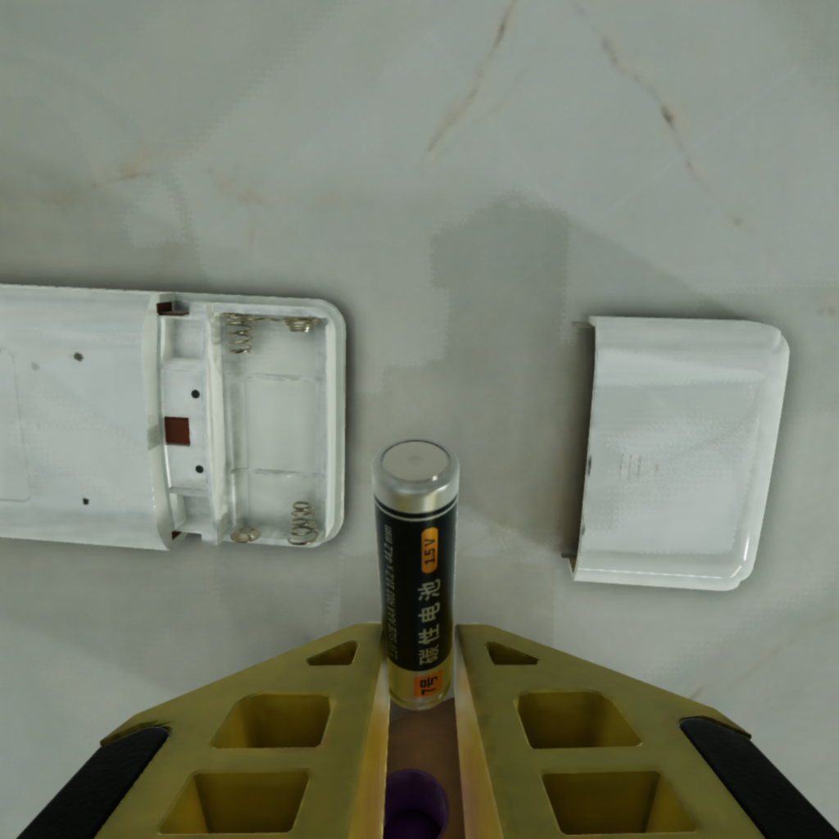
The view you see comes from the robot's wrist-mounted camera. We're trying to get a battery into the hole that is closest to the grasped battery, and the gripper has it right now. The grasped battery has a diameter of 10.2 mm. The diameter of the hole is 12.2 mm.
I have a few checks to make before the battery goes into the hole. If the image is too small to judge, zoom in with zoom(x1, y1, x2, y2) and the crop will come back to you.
zoom(130, 379, 590, 839)
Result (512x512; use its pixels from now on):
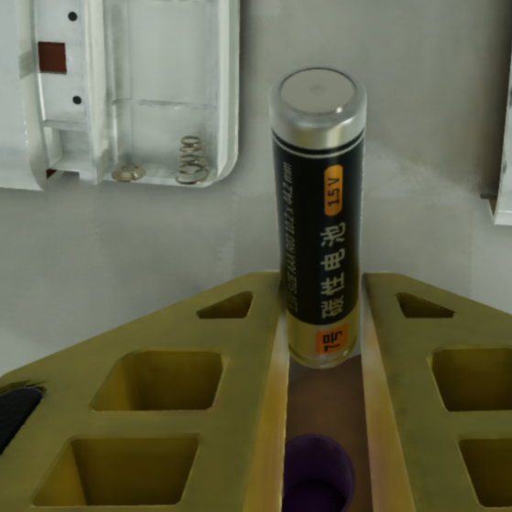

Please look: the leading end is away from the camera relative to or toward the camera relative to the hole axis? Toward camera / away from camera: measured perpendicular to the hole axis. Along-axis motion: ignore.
away

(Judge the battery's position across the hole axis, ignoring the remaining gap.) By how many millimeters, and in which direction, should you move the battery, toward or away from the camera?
7.6 mm toward the camera

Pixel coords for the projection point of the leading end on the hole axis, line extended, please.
(306, 395)

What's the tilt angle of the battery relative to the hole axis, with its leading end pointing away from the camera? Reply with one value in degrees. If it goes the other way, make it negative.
-1

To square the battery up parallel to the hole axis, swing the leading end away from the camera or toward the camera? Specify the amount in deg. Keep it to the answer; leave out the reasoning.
away, 1°

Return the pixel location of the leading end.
(320, 341)

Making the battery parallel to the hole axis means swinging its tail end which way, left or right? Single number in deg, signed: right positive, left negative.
-1

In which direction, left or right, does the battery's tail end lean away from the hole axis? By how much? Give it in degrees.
right, 1°

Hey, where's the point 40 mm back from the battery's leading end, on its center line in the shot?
(318, 123)

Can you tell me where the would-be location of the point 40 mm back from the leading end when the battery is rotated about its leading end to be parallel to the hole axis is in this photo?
(314, 127)

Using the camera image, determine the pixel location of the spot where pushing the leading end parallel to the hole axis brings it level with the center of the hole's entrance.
(323, 427)

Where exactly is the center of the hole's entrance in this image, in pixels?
(311, 479)

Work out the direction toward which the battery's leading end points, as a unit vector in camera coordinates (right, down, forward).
[0.01, 0.83, 0.56]

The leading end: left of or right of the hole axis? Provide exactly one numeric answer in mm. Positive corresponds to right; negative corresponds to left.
2.2

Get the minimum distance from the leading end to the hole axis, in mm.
7.9 mm
